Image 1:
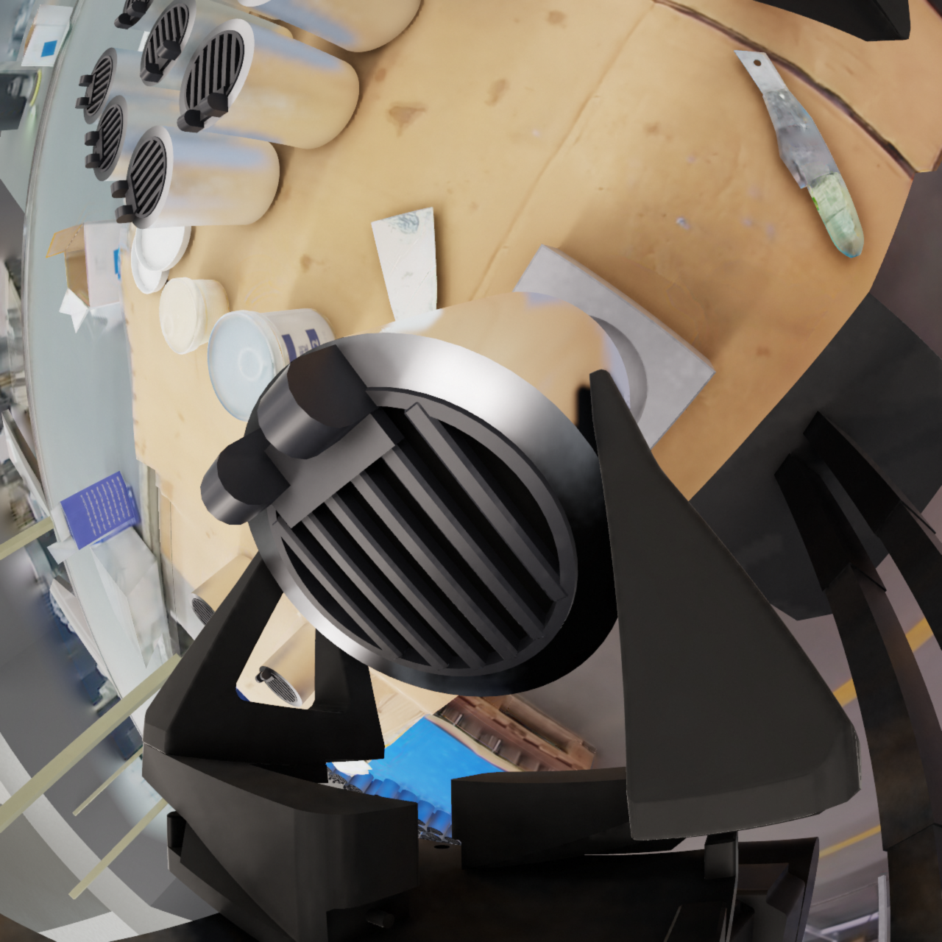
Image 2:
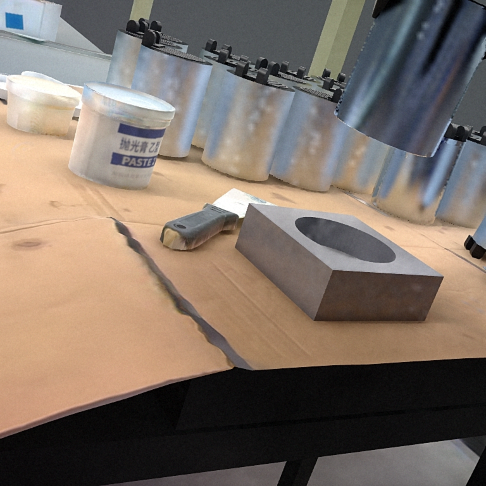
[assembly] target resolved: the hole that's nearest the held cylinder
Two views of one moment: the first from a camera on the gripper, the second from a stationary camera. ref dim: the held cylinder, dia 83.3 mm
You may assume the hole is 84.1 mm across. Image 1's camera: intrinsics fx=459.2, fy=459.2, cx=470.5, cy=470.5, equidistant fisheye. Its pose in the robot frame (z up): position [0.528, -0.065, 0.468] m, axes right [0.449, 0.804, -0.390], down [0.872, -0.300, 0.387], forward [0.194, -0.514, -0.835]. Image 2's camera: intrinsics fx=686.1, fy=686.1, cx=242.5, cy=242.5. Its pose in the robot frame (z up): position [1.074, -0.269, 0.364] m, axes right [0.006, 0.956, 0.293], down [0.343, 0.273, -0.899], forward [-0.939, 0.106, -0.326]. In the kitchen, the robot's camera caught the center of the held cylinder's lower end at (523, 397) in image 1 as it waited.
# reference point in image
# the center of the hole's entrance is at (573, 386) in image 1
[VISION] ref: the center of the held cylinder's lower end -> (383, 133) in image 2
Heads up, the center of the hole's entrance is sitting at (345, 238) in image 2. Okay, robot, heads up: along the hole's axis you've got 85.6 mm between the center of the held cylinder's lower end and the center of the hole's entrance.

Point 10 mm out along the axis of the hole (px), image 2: (349, 227)

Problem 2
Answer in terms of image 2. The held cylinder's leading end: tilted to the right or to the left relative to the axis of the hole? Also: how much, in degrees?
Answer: Left, 4°

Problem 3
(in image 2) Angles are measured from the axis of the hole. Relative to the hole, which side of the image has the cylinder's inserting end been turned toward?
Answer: Left

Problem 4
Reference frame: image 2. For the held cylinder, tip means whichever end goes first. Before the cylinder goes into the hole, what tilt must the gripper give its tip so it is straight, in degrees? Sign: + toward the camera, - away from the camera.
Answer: +2°

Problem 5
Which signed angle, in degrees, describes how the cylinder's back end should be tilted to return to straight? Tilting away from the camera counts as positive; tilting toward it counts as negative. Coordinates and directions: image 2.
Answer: +2°

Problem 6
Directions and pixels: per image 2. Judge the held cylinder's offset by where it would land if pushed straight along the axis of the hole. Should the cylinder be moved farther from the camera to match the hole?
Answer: No
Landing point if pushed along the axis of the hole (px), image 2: (345, 233)
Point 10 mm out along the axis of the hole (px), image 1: (570, 390)
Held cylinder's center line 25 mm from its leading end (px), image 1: (508, 417)
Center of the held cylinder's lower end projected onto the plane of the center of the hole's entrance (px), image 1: (566, 361)
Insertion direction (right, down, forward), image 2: [-0.29, 0.90, 0.33]
